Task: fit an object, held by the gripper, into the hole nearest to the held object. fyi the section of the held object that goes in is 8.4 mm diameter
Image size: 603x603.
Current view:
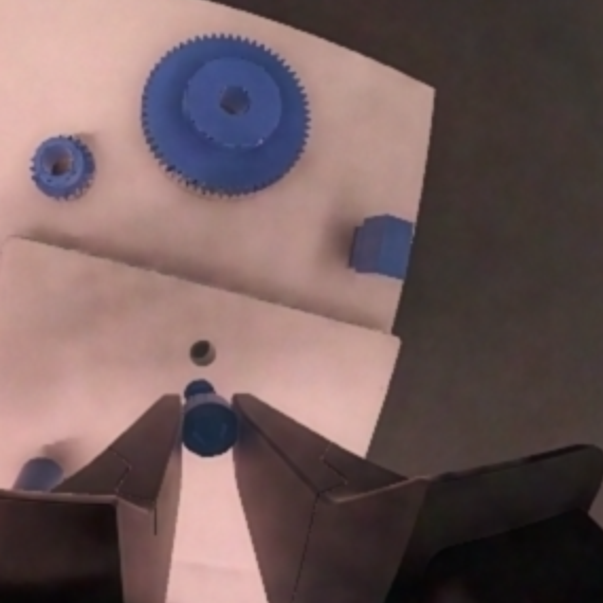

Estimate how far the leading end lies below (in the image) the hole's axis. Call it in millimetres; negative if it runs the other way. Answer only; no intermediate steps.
4.4
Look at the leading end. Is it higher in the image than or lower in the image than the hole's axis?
lower
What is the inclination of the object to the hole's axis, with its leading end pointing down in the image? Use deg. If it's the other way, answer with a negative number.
-2
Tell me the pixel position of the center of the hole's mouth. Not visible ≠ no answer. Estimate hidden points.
(202, 353)
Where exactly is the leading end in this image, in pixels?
(199, 393)
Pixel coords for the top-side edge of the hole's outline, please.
(203, 340)
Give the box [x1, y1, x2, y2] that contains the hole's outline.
[189, 340, 215, 366]
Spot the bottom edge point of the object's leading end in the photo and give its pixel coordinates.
(198, 407)
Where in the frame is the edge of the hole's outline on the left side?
(189, 353)
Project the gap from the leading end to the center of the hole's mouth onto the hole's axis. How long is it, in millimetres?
Can't tell exactly when looking along the axis: probably 30 to 47 mm. A look from the side would help.
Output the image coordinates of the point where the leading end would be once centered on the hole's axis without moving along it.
(221, 376)
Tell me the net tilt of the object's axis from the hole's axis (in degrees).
4 deg
